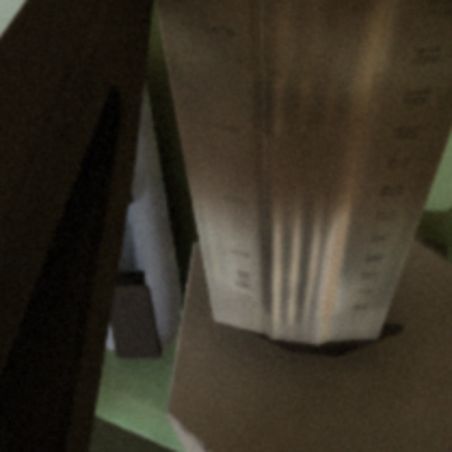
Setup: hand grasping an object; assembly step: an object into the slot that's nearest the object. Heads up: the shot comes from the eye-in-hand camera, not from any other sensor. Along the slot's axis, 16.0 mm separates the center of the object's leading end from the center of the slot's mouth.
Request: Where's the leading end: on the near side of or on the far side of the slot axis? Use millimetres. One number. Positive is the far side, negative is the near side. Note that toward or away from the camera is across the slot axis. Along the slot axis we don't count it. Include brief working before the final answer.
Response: Leading end at (295, 333), slot at (315, 335)
Gap along the axis ≈ 16.0 mm
Pushed straight in, it lands at (302, 362)
Its miss has a component of 22.1 px to the near side
Scale that way ≈ 5.47 px/mm
Offset = 22.1 / 5.47 = 4.0 mm
So: -4.0
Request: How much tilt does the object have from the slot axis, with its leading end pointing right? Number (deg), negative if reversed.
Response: -4
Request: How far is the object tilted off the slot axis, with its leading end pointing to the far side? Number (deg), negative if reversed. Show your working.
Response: Leading end at (295, 333)
50 mm back along its center line: (300, 259)
If it were straight, that would be at (267, 218)
The difference has a component of 46.5 px to the near side
At about 6.56 px/mm, that's 46.5 / 6.56 = 7.1 mm
Its back end leans asin(7.1 / 50) = 8° that way, so its leading end points to the far side
So: 8
